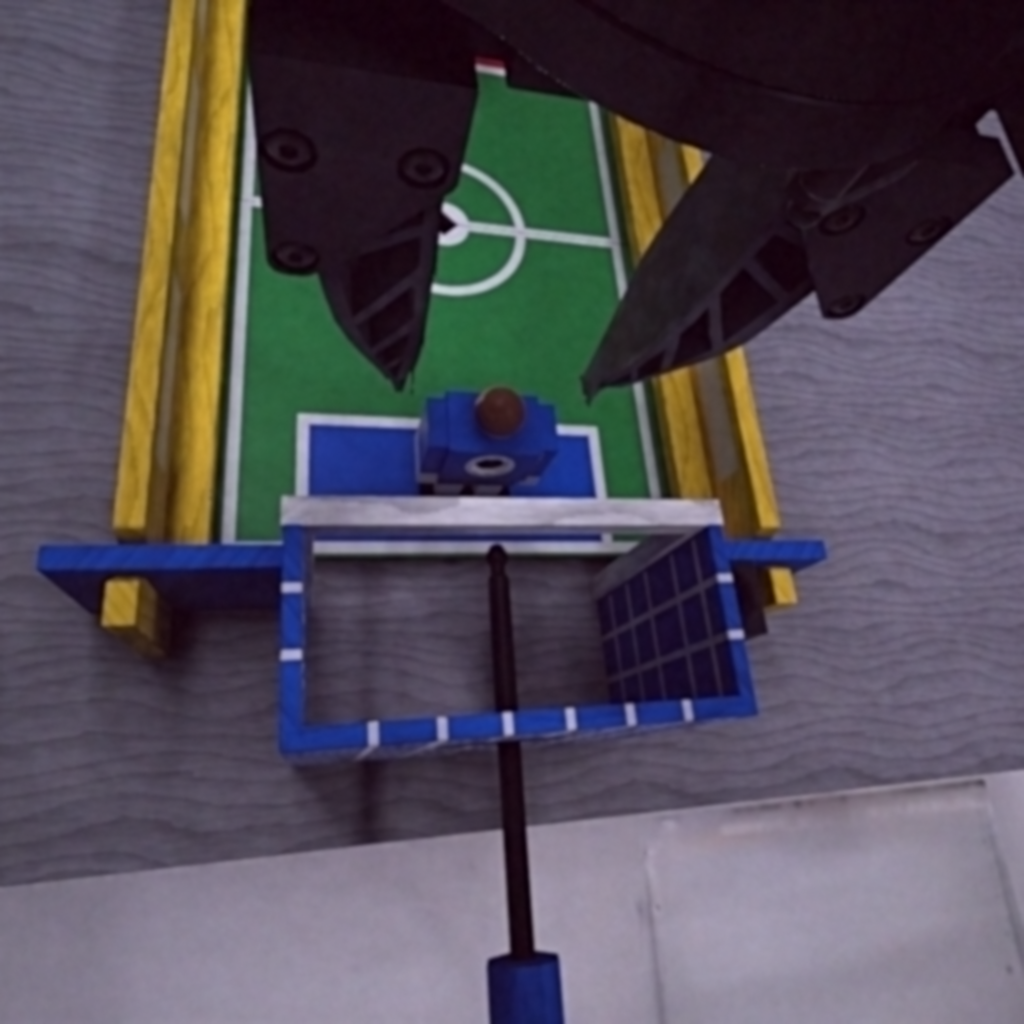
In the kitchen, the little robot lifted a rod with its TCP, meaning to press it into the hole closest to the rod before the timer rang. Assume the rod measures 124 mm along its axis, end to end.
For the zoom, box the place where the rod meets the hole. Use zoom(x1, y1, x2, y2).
zoom(330, 410, 620, 700)
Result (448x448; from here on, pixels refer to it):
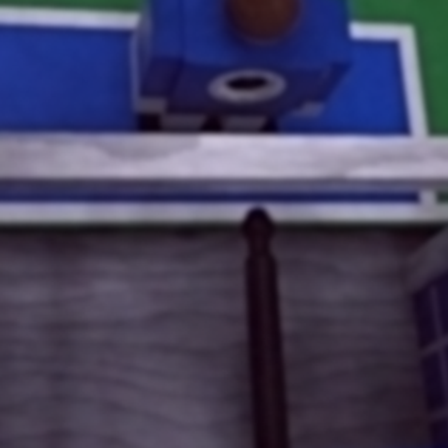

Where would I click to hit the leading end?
(256, 207)

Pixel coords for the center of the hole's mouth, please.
(246, 86)

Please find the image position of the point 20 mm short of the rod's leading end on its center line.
(265, 339)

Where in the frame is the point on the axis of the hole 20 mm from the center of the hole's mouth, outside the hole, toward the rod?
(256, 207)

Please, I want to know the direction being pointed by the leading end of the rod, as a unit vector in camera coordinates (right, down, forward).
[-0.07, -0.93, 0.35]

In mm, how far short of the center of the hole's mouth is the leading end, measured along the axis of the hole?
20.5 mm

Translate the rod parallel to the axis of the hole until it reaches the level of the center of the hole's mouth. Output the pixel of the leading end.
(246, 83)

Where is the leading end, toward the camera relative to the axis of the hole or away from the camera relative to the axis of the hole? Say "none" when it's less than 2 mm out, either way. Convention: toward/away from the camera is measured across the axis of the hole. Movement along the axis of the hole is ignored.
none

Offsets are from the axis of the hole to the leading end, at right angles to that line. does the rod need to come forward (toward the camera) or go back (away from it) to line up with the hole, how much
back, 1.5 mm

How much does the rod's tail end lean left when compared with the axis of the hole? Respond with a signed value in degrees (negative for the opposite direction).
1
